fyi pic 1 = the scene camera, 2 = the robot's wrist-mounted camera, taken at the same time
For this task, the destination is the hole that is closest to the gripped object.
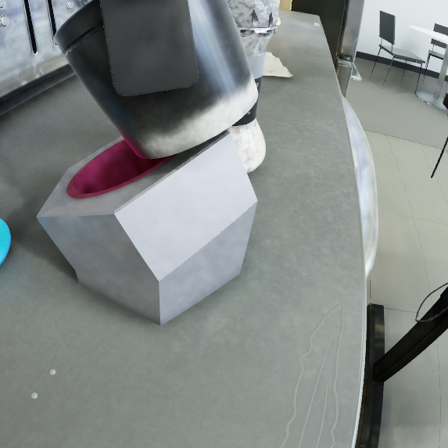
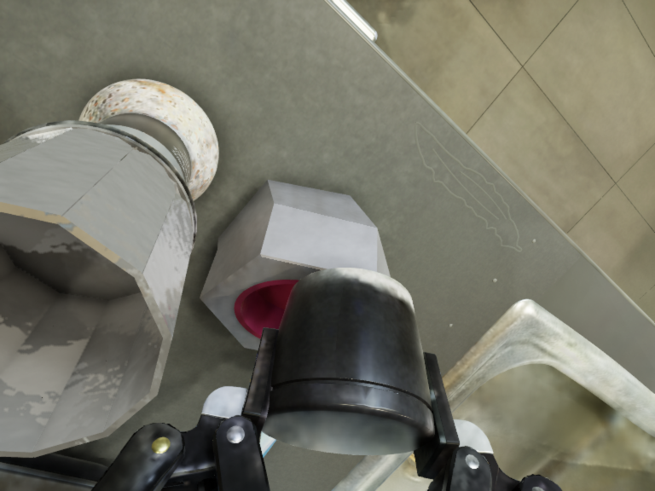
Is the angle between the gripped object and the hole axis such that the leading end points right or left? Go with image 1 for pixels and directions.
Right
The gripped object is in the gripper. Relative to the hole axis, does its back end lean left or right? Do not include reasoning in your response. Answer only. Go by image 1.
Left
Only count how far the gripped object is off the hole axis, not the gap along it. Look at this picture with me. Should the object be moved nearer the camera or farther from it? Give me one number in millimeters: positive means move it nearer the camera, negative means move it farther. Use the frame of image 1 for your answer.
-20.9 mm
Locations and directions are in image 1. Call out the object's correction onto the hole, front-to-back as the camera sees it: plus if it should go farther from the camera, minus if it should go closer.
+20.9 mm
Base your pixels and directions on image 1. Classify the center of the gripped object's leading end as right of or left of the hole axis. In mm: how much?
Right, 29.6 mm
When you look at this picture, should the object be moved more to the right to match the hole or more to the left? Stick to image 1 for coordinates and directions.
left
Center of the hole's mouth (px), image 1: [129, 154]
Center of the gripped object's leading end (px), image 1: [196, 121]
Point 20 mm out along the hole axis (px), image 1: [108, 114]
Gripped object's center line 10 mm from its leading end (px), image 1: [183, 97]
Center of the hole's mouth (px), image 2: [300, 319]
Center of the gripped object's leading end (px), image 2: [350, 301]
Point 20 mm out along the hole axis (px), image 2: [294, 358]
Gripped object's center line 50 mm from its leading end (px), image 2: [341, 431]
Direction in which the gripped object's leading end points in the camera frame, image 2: [0.10, -0.77, 0.63]
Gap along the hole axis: 6.1 mm
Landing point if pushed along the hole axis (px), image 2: [351, 289]
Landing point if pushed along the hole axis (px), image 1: [202, 135]
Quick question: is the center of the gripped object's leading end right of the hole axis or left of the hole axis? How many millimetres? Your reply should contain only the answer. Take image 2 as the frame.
Right, 21.4 mm
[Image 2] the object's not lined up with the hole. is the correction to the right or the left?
to the left
